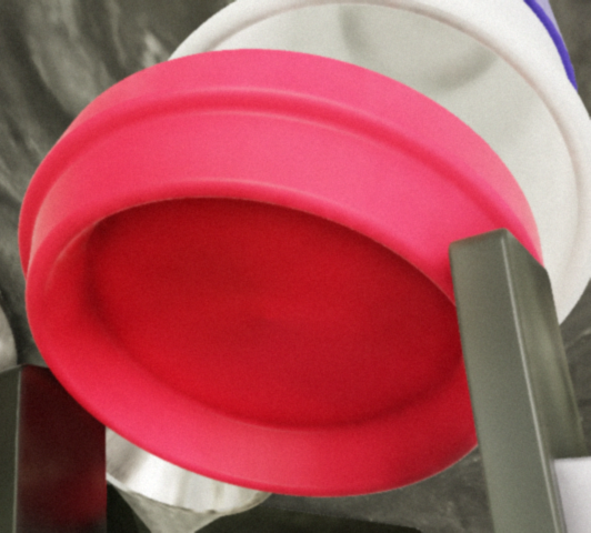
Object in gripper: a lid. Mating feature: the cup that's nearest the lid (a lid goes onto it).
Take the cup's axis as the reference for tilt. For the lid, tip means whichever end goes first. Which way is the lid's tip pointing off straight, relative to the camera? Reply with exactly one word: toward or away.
toward
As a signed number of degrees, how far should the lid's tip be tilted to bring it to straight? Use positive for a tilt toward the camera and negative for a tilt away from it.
-8°
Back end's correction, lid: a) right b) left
b
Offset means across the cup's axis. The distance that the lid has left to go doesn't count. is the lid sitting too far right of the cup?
no
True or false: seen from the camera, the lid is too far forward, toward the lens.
False
